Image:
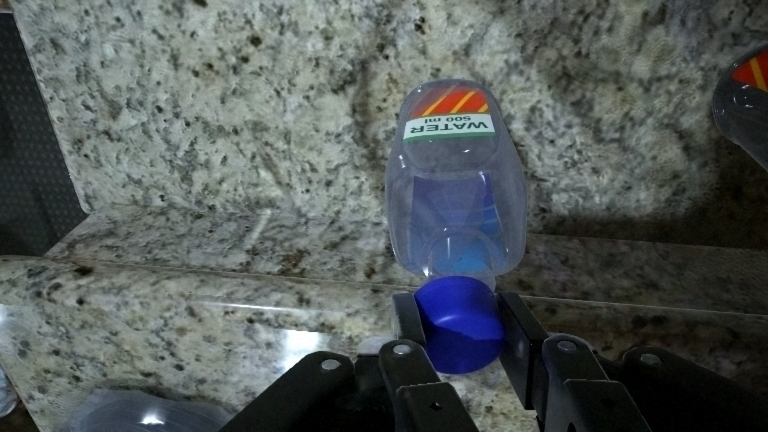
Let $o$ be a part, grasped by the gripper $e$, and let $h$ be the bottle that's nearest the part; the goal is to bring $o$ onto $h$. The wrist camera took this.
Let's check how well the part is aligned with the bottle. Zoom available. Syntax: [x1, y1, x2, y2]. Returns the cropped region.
[390, 210, 540, 360]
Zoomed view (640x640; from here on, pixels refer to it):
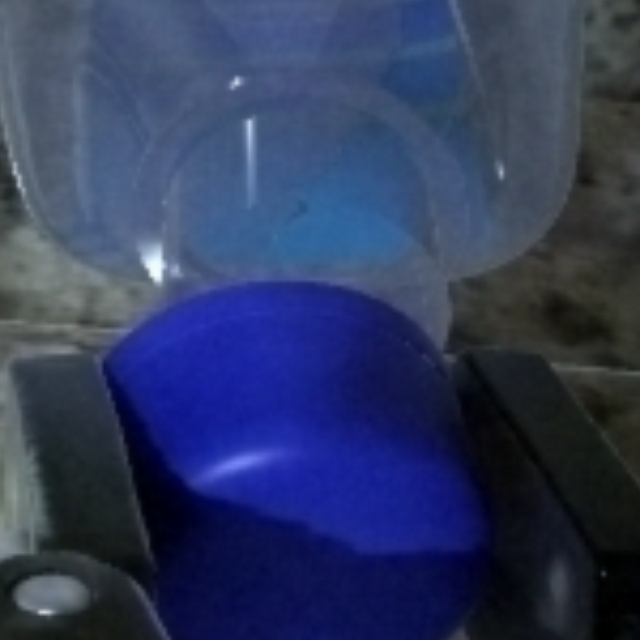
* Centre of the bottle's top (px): (304, 316)
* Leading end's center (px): (264, 417)
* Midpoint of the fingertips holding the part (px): (264, 462)
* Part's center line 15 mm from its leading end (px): (293, 559)
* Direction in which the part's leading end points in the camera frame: [-0.03, -0.56, 0.83]
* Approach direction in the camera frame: [0.10, -0.52, 0.85]
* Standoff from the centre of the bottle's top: 15.2 mm
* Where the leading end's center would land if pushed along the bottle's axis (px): (260, 300)
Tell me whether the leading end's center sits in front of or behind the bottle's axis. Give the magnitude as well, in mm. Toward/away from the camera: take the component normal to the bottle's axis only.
In front, 1.9 mm
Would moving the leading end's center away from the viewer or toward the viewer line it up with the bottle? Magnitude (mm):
Away, 1.9 mm
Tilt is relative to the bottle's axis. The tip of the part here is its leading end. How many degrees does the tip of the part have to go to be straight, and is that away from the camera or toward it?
3.3°, away from the camera
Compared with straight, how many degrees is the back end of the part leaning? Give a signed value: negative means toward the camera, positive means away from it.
+3.3°
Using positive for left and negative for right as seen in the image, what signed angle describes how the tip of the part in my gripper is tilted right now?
6.9°
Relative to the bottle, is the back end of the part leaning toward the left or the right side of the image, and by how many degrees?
Toward the right side, 6.9 degrees
